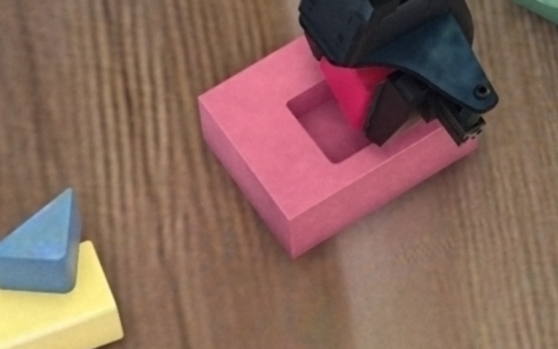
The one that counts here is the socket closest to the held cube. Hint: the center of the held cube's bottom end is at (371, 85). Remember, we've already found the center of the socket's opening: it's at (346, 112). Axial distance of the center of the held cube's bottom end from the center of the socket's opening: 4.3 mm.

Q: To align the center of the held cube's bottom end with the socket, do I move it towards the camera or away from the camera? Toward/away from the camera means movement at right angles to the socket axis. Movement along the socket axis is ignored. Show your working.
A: Leading end at (371, 85), socket at (346, 112)
Gap along the axis ≈ 4.3 mm
Pushed straight in, it lands at (371, 91)
Its miss has a component of 20.1 px away from the camera
Scale that way ≈ 2.4 px/mm
Offset = 20.1 / 2.4 = 8.4 mm
=> towards
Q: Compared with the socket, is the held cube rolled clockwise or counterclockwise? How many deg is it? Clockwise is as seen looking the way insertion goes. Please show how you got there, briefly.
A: Across its leading end, its midline runs from (354, 51) to (389, 119)
Matched to the socket, that would run from (349, 53) to (394, 117)
So it's rolled about 7° clockwise
=> clockwise, 7°
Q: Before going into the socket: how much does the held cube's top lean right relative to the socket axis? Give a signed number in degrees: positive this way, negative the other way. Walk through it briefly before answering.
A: Leading end at (371, 85)
10 mm back along its center line: (377, 73)
If it were straight, that would be at (371, 72)
The difference has a component of 5.7 px right
At about 2.77 px/mm, that's 5.7 / 2.77 = 2.1 mm
Its top leans asin(2.1 / 10) = 12° that way, so its leading end points left
=> 12
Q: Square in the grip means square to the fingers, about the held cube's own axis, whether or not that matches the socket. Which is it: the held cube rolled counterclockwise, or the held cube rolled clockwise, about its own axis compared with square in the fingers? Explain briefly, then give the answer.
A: Across its leading end, its midline runs from (354, 51) to (389, 119)
Square in the fingers, that would run from (348, 54) to (395, 117)
So it's rolled about 10° clockwise
=> clockwise
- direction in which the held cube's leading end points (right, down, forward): [-0.14, 0.41, 0.90]
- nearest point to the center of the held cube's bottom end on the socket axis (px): (345, 106)
